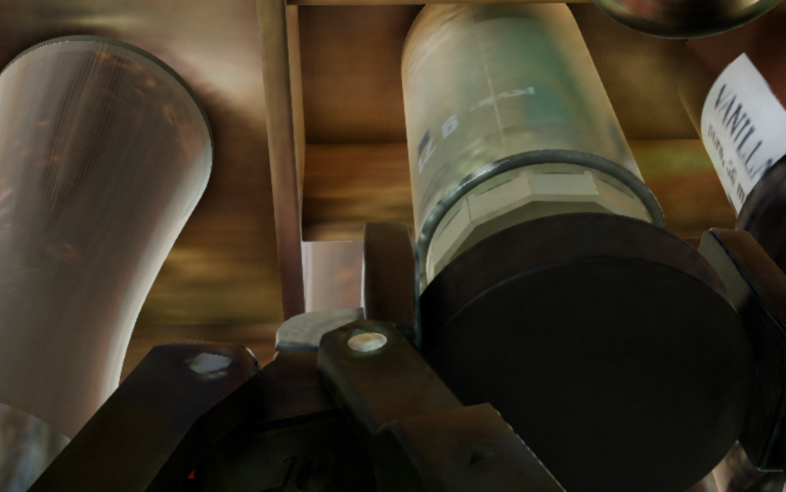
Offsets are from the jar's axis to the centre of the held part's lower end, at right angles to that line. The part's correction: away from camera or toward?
Away from the camera.
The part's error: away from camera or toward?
Toward the camera.
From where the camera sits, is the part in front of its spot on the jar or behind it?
in front
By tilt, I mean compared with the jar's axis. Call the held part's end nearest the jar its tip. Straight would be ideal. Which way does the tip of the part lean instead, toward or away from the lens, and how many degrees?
Away from the lens, 4°
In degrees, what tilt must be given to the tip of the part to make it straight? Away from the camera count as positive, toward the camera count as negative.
-4°
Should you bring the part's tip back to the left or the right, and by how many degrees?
The right, 2°
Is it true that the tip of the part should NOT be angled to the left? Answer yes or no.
yes
